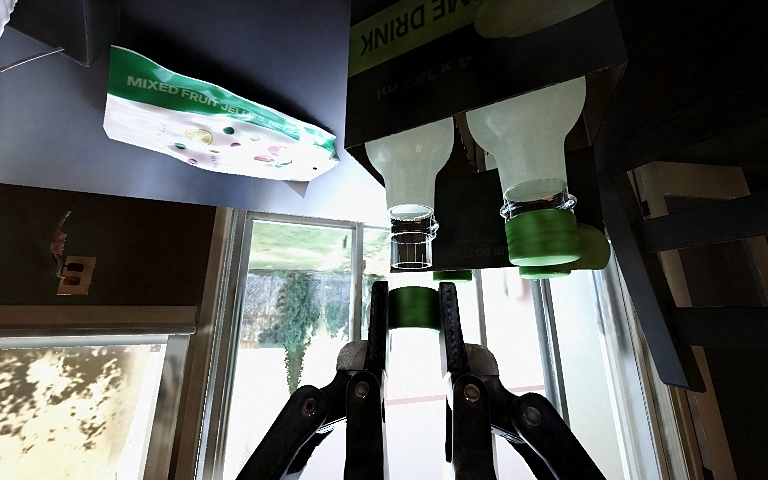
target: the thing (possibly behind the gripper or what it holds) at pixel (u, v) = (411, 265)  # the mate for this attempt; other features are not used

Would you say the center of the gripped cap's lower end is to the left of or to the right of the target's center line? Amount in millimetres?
Right, 0.6 mm
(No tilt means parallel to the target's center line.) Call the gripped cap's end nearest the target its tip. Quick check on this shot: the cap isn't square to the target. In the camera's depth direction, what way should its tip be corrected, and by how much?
Toward the camera, 13.2°
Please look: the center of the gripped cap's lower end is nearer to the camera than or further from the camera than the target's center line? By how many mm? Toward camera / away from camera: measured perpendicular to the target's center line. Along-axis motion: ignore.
Unclear from this view: probably between 5.0 mm nearer and 8.0 mm further. A closer look or another angle would help.
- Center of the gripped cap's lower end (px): (413, 294)
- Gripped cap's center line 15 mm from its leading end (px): (414, 326)
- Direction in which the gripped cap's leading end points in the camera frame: [0.03, -0.88, 0.47]
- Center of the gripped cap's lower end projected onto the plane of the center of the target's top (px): (412, 265)
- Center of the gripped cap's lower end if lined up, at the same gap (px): (412, 293)
